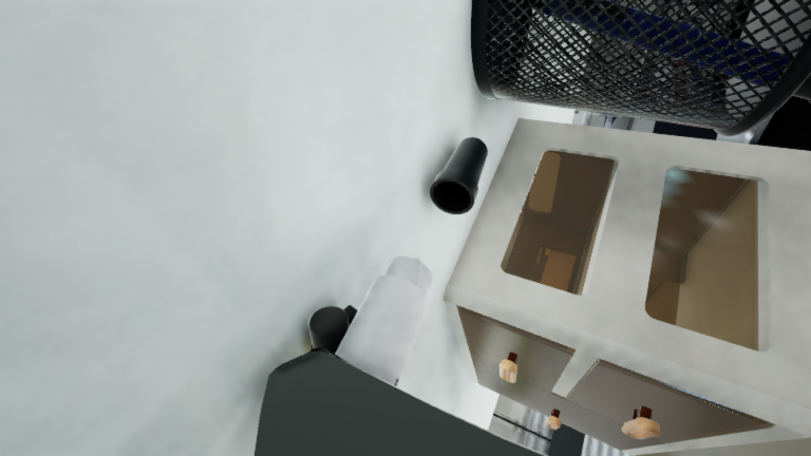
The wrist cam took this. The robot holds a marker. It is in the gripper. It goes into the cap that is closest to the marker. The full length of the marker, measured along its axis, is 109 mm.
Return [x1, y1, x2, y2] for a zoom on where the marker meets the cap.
[260, 100, 540, 380]
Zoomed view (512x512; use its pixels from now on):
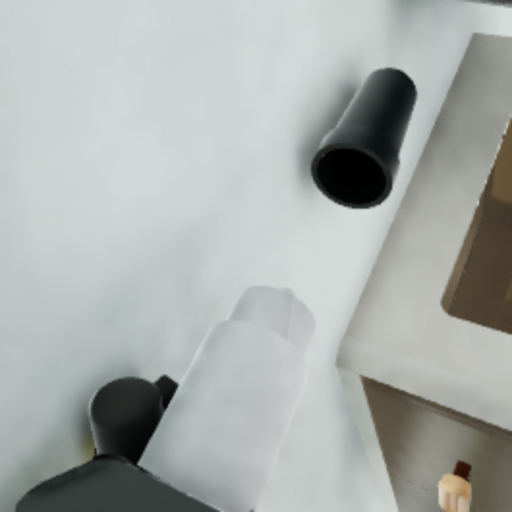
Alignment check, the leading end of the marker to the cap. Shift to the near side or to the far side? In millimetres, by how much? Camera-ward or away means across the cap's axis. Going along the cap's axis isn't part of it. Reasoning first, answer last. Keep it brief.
Leading end at (288, 289), cap at (350, 177)
Gap along the axis ≈ 34.2 mm
Pushed straight in, it lands at (350, 158)
Its miss has a component of 17.1 px to the near side
Scale that way ≈ 3.89 px/mm
Offset = 17.1 / 3.89 = 4.4 mm
=> far side, 4.4 mm
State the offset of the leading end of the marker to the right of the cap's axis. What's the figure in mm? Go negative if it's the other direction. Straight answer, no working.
-1.7
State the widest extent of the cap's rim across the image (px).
71 px
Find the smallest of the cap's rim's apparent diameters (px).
53 px
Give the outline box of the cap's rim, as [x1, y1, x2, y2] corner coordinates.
[316, 148, 385, 204]
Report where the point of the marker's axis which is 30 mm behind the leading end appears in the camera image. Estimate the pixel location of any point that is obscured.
(208, 466)
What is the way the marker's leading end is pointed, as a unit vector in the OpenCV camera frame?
[0.36, -0.68, 0.64]
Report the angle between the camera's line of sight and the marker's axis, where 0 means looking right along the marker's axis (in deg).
54°
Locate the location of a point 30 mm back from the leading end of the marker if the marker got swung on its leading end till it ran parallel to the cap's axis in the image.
(205, 465)
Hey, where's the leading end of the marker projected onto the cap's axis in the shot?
(291, 308)
